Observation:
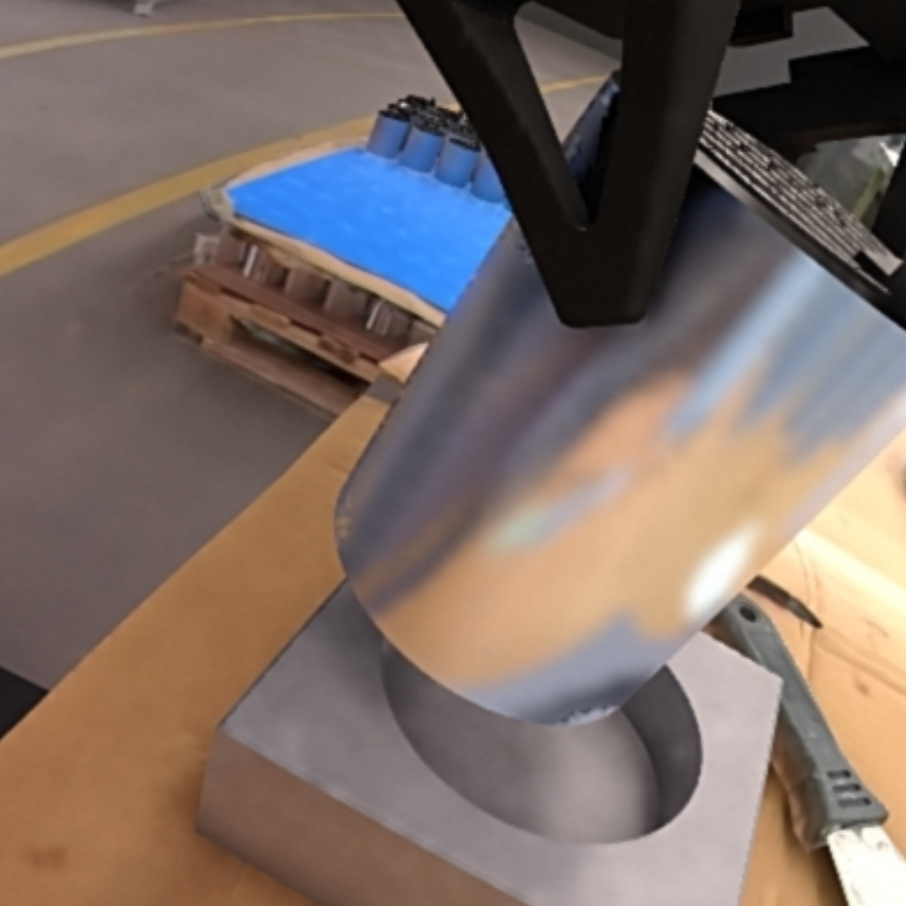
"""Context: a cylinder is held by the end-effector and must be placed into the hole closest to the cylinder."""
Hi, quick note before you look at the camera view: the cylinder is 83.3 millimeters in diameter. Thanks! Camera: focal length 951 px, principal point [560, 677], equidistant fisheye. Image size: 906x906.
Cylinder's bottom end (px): [497, 575]
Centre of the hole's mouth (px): [550, 695]
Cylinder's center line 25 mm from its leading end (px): [555, 503]
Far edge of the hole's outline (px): [593, 603]
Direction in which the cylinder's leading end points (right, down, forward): [-0.54, 0.57, 0.62]
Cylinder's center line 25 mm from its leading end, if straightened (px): [539, 494]
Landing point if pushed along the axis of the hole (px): [470, 630]
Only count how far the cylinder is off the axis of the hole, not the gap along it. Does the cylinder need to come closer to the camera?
Yes.
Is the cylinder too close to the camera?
No.
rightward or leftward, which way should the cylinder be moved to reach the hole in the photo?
rightward
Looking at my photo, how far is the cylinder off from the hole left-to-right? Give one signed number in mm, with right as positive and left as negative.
-25 mm
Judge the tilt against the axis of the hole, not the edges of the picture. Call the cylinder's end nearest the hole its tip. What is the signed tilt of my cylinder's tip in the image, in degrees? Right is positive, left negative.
-9°
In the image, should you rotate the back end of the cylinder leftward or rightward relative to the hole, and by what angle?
Leftward, 9°
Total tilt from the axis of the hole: 9°
